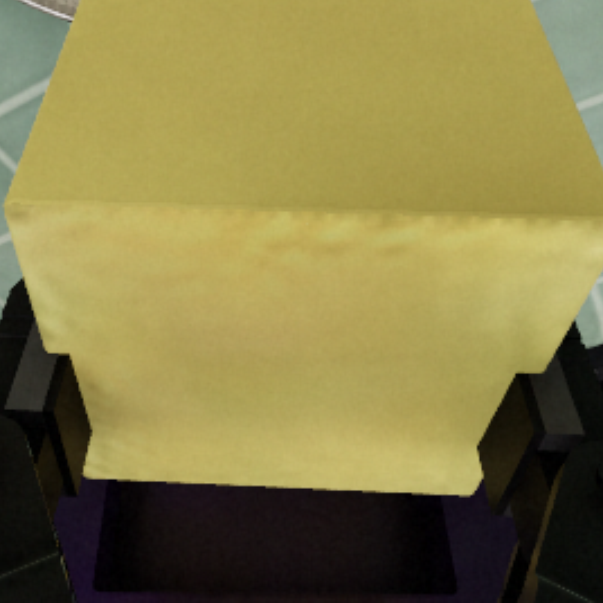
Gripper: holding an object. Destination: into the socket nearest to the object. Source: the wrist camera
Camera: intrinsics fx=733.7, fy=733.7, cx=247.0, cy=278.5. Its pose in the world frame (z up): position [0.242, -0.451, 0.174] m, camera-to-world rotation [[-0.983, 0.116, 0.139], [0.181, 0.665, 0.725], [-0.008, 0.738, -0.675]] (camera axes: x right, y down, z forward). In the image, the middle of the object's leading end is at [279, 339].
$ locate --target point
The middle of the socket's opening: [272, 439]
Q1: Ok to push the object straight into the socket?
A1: Not yet. Shift the object 9.4 mm toward the camera. Then push it straight in.
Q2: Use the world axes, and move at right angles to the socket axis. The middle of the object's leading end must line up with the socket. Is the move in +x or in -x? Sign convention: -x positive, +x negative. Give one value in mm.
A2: -0.6
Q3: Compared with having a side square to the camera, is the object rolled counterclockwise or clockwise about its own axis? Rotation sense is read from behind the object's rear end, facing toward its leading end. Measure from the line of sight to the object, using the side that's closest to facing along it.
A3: Counterclockwise
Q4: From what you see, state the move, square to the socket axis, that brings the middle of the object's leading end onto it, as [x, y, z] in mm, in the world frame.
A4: [0.6, -0.1, 9.4]
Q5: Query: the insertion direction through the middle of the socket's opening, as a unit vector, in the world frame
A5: [0.20, 0.98, 0.00]
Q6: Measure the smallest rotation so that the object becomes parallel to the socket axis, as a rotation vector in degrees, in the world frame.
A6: [1, 0, 1]
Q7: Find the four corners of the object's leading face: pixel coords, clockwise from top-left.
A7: [133, 221], [428, 234], [474, 498], [81, 480]
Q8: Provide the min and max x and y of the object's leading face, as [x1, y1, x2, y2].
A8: [81, 221, 474, 498]
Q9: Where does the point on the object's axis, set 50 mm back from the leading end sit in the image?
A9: [297, 156]
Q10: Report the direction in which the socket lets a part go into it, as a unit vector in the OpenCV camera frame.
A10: [-0.02, 0.67, 0.74]
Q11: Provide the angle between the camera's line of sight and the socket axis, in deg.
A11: 30°
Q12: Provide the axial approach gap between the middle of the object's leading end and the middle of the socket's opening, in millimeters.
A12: 25.3 mm
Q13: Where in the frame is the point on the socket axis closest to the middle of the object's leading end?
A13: [277, 376]
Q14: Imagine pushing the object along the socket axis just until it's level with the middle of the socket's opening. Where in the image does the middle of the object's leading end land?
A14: [274, 404]
